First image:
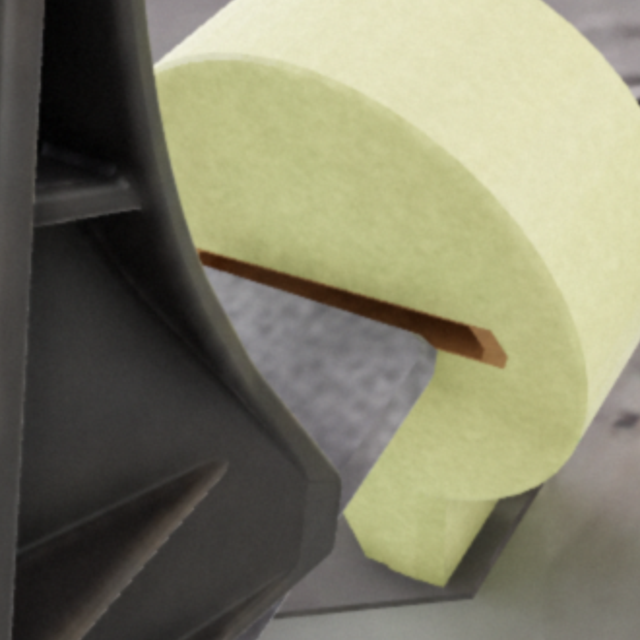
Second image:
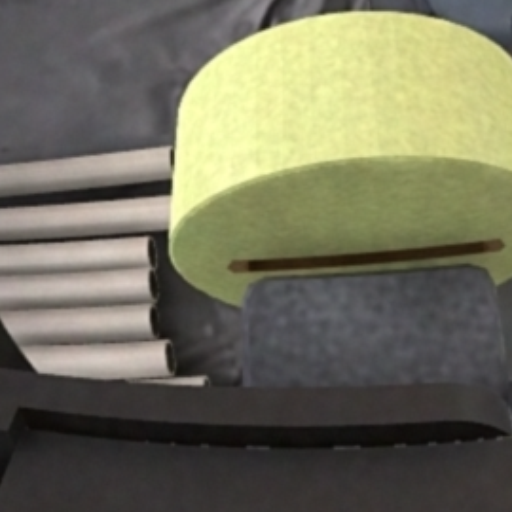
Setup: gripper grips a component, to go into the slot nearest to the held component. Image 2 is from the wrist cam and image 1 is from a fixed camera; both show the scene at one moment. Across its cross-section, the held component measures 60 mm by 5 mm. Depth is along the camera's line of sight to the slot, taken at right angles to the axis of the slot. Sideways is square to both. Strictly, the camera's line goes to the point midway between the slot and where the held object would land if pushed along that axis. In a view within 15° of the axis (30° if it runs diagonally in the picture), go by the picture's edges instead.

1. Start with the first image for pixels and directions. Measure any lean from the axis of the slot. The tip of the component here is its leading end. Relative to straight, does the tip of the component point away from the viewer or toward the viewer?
toward
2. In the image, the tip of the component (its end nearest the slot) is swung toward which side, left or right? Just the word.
left
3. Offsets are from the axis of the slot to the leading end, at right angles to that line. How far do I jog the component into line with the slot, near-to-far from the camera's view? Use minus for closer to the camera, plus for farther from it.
+5 mm
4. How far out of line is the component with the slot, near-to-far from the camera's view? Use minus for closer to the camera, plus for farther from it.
-5 mm
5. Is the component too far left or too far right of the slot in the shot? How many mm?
Left, 4 mm
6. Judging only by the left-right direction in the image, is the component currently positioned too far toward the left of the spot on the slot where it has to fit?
Yes
